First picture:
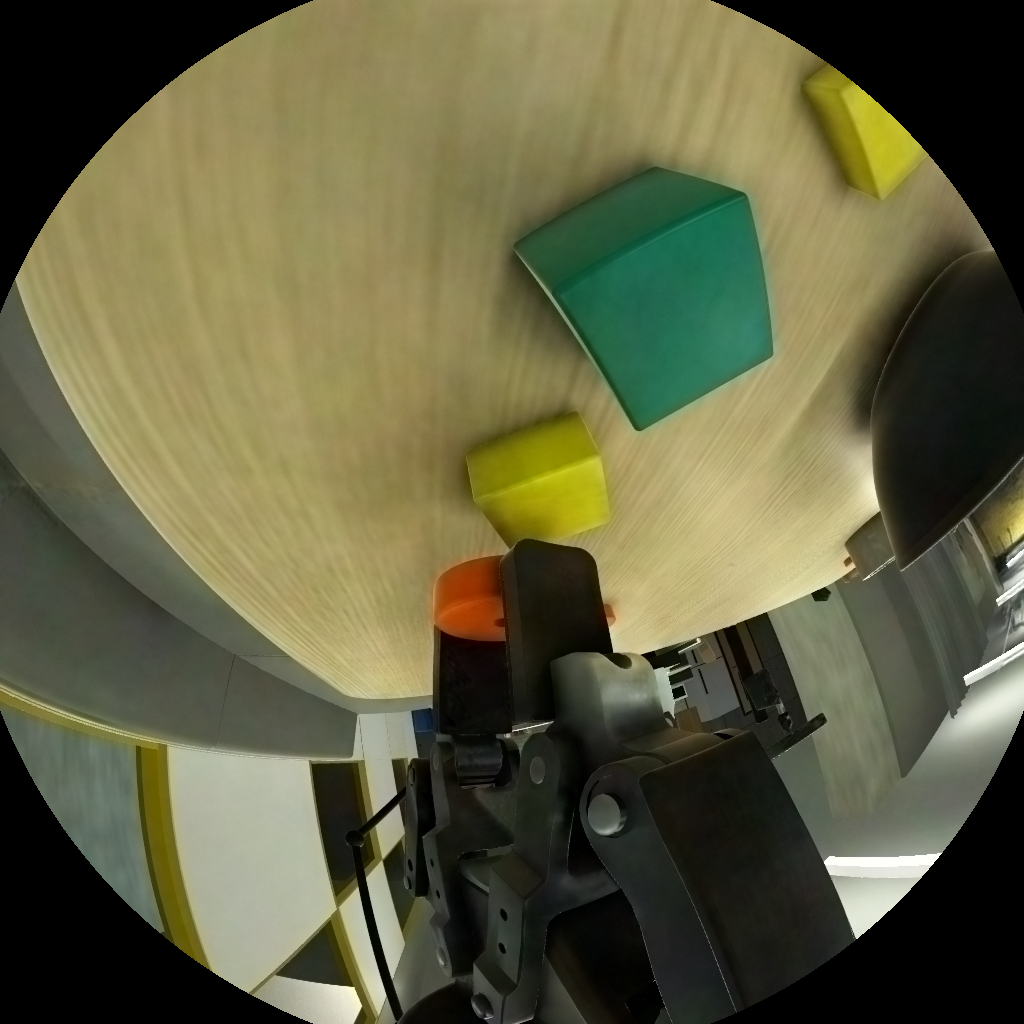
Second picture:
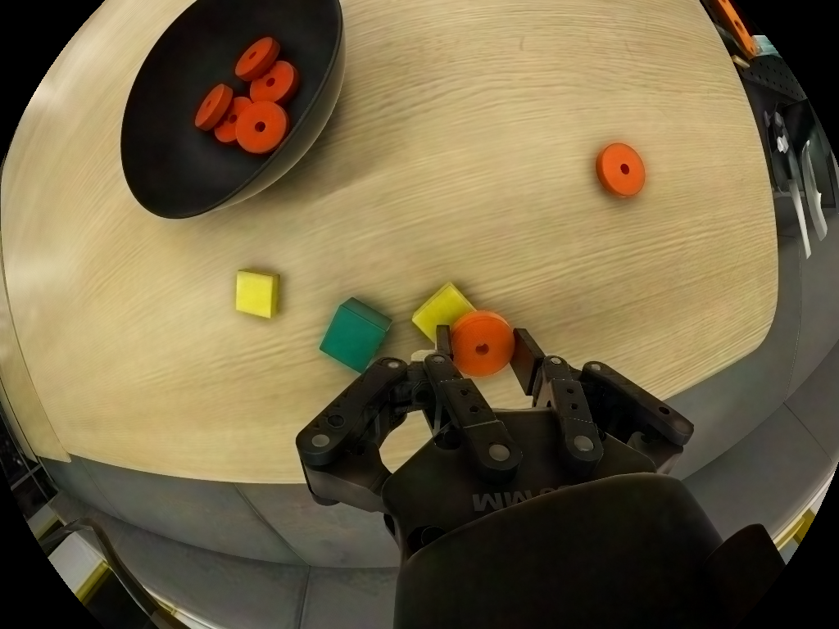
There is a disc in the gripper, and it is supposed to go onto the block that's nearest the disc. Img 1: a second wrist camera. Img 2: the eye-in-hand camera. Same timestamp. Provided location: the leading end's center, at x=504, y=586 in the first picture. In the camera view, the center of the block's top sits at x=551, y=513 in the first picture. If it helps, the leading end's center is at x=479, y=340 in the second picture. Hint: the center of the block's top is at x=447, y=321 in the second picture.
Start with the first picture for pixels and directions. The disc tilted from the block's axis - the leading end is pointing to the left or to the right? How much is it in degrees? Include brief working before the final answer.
Leading end at x=504, y=586
10 mm back along its center line: x=506, y=621
If it were straight, that would be at x=511, y=621
The difference has a component of 5.2 px to the left
At about 3.93 px/mm, that's 5.2 / 3.93 = 1.3 mm
Its back end leans asin(1.3 / 10) = 7° that way, so its leading end points to the right
Final answer: right, 7°
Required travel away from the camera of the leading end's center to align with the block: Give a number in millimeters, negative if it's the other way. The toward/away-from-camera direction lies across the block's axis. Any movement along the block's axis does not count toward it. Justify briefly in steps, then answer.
The first picture: leading end at x=504, y=586, block at x=551, y=513
The second picture: leading end at x=479, y=340, block at x=447, y=321
Let g be the gap along the axis, d the offset away from the first picture's camera, and s the offset to the right in the first picture
s ≈ -16.7 mm
In the first picture it looks 14.4 mm out along the axis: 0.85 g + 0.53 d + 0.05 s = 14.4
In the second picture it looks 17.3 mm across the axis (right is positive): 0.87 d - 0.5 s = 17.3
Solving: g = 11.5 mm, d = 10.3 mm
Final answer: -10.3
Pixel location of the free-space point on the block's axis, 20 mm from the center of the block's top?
x=573, y=583
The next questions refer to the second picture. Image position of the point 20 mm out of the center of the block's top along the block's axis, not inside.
x=448, y=331
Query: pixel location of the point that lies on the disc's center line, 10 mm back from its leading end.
x=482, y=348
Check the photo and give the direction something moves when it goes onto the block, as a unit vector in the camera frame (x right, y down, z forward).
[0.07, -0.25, 0.96]
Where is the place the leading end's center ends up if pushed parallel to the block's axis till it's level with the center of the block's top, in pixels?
x=477, y=334
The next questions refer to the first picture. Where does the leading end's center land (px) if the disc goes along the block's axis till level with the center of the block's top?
x=495, y=548
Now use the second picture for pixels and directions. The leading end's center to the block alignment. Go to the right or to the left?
left
